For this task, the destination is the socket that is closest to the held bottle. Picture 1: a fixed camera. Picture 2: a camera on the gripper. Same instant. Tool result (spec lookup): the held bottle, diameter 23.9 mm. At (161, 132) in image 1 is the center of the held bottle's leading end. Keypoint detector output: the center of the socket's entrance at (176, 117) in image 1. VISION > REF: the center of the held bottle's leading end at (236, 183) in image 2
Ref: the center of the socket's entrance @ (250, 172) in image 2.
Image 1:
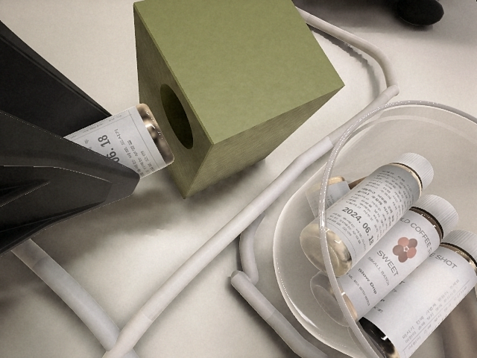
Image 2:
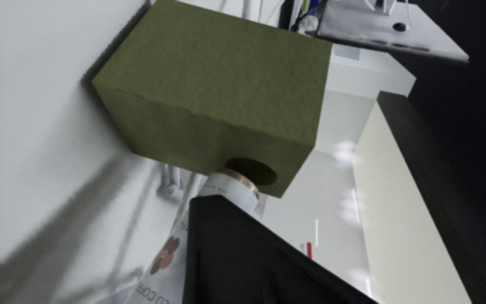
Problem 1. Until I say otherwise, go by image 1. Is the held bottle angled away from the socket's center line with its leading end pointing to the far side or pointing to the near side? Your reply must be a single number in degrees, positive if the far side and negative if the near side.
-11.3
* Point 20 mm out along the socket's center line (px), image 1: (122, 138)
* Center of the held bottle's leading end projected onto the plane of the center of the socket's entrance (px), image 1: (176, 125)
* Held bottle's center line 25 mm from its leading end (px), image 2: (206, 233)
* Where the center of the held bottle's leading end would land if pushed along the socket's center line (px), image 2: (240, 170)
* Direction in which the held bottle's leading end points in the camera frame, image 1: [0.87, -0.46, 0.17]
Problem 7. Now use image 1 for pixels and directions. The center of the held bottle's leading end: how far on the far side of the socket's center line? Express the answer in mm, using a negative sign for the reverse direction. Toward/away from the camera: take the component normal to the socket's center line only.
3.7
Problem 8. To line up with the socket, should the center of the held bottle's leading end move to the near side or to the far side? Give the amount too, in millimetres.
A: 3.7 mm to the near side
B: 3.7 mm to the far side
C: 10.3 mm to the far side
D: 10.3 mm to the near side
A
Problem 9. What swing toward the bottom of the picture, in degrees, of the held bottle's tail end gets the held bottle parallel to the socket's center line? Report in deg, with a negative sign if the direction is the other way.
-3.3
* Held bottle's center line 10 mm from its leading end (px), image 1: (135, 143)
